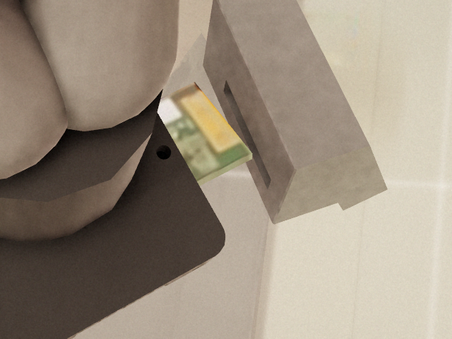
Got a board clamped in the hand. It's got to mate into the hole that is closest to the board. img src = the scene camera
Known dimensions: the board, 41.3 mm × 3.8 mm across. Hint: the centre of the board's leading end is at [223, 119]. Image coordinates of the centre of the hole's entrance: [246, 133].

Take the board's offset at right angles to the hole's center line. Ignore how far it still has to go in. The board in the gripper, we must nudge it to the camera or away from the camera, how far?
To the camera, 4 mm.
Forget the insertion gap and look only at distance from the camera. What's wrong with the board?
Too far from the camera.
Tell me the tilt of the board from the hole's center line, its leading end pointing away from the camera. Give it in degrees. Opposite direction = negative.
3
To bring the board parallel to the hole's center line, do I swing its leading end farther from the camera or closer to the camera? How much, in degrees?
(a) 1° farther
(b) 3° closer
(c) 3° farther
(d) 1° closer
b
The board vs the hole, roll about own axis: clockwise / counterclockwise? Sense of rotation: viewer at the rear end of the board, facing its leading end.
Counterclockwise
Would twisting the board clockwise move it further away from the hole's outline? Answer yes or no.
No
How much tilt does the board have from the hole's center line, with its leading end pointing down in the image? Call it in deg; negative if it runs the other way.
-10
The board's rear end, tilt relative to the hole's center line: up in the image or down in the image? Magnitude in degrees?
Down, 10°
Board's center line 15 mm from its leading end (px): [191, 135]
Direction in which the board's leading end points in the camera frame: [0.85, -0.45, 0.29]
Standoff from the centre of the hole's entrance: 6 mm
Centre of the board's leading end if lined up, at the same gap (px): [232, 138]
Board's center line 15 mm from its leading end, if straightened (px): [188, 129]
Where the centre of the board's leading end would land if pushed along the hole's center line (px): [237, 114]
